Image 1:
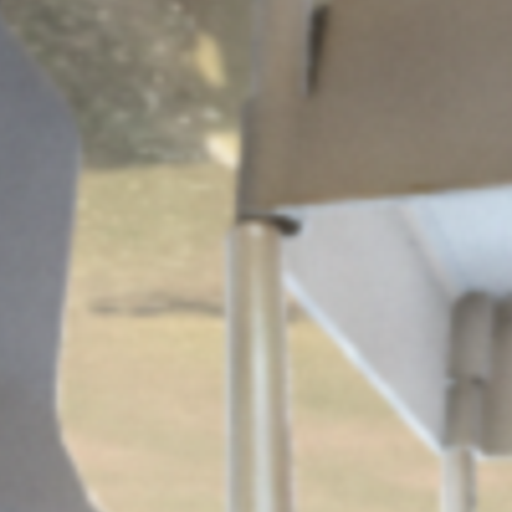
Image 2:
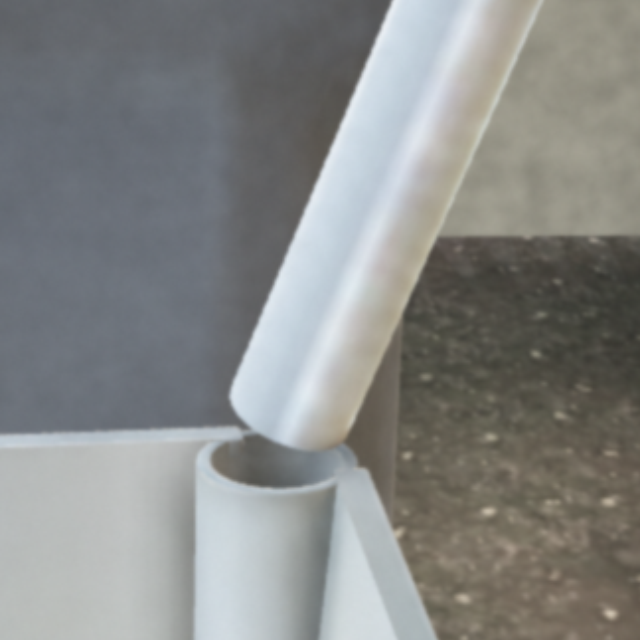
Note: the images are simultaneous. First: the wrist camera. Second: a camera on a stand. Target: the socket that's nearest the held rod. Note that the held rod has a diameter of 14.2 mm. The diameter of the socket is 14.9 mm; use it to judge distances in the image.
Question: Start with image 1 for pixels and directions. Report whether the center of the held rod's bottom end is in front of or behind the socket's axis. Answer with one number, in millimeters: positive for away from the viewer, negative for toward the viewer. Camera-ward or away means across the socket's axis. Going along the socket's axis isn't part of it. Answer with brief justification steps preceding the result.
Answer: Image 1: leading end at (253, 239), socket at (271, 226)
Image 2: leading end at (288, 414), socket at (277, 459)
Let g be the gap along the axis, d the offset away from image 1's camera, and s the offset to the right in image 1
s ≈ -4.1 mm
In image 1 it looks 3.4 mm out along the axis: 0.92 g + 0.39 d = 3.4
In image 2 it looks 1.1 mm across the axis (right is positive): -0.98 d - 0.2 s = 1.1
Solving: g = 3.8 mm, d = -0.3 mm
So: -0.3
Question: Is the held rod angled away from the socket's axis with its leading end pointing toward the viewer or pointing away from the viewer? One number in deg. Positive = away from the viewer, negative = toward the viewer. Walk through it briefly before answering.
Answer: If it were straight, the held rod would be seen about 68° from end-on
It's seen about 47° from end-on
Its tail end leans 68 - 47 = 21° toward the viewer, so its leading end points away from the viewer
So: +21
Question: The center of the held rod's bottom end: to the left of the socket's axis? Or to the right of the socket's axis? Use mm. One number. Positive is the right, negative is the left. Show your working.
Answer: Leading end at (253, 239), socket at (271, 226)
Gap along the axis ≈ 3.8 mm
Pushed straight in, it lands at (254, 224)
Its miss has a component of 16.9 px to the left
Scale that way ≈ 4.09 px/mm
Offset = 16.9 / 4.09 = 4.1 mm
So: -4.1
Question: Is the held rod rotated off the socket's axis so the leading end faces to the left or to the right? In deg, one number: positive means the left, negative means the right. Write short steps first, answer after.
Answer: Leading end at (253, 239)
50 mm back along its center line: (258, 408)
If it were straight, that would be at (243, 439)
The difference has a component of 13.9 px to the right
At about 4.44 px/mm, that's 13.9 / 4.44 = 3.1 mm
Its tail end leans asin(3.1 / 50) = 4° that way, so its leading end points to the left
So: +4
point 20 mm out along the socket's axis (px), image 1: (267, 303)
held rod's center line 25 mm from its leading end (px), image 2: (367, 232)
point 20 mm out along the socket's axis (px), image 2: (281, 294)
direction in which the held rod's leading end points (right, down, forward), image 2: [-0.39, 0.80, 0.45]
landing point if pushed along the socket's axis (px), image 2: (287, 445)
